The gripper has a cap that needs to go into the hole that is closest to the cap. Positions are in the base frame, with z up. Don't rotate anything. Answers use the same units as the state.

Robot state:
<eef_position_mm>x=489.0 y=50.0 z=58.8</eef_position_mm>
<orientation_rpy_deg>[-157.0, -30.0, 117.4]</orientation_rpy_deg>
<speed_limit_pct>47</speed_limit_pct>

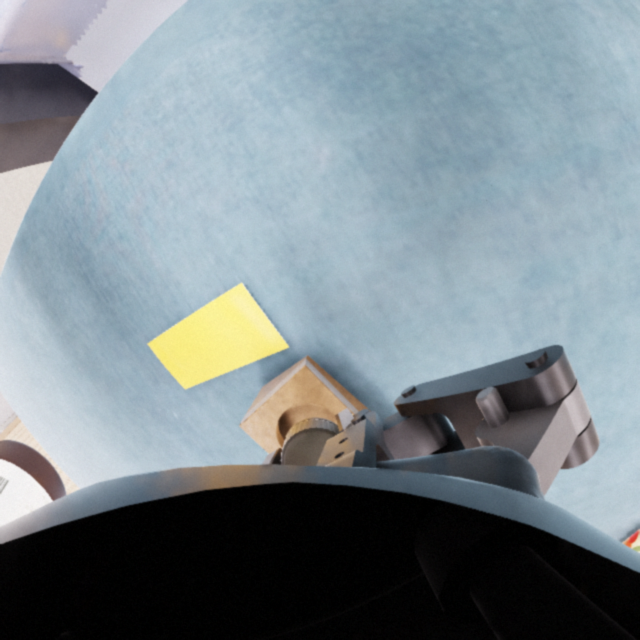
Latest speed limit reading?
47%
